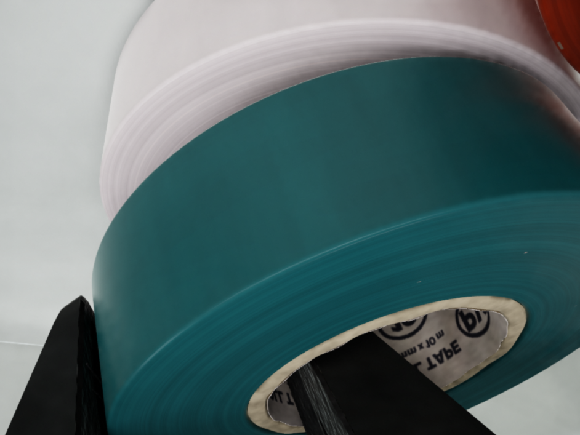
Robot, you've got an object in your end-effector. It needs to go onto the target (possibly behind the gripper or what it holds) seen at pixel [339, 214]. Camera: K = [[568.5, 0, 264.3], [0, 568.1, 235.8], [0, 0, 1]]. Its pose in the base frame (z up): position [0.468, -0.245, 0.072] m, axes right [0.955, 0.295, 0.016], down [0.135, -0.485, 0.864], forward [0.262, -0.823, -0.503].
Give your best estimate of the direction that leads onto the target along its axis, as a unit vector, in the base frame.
[0.00, 0.00, -1.00]
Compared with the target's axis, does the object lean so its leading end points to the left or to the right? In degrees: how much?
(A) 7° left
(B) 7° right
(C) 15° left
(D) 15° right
C
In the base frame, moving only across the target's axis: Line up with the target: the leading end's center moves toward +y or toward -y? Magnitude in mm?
-y, 3.2 mm
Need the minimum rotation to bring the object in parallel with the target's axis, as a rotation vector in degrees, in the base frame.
[9, -12, 0]
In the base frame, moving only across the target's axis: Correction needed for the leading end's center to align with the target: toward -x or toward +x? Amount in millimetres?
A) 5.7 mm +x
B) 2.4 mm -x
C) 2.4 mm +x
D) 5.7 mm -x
C
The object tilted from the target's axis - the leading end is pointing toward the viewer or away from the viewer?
Away
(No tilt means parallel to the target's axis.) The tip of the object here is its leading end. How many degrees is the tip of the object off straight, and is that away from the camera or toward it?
3°, away from the camera
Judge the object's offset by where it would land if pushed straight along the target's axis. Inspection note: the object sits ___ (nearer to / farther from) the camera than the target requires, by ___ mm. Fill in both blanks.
Nearer to, 4.0 mm
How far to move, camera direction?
4.0 mm away from the camera.
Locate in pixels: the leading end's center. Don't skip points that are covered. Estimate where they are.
(338, 258)
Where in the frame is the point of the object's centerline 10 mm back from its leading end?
(363, 316)
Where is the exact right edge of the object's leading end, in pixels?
(562, 185)
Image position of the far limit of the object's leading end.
(350, 347)
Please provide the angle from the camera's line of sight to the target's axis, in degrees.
58°
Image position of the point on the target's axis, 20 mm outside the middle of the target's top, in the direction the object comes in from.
(351, 330)
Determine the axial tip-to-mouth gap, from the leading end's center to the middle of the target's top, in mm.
10.1 mm
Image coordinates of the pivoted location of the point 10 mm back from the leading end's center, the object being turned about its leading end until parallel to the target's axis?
(344, 321)
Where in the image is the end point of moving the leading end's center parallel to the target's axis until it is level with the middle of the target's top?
(333, 201)
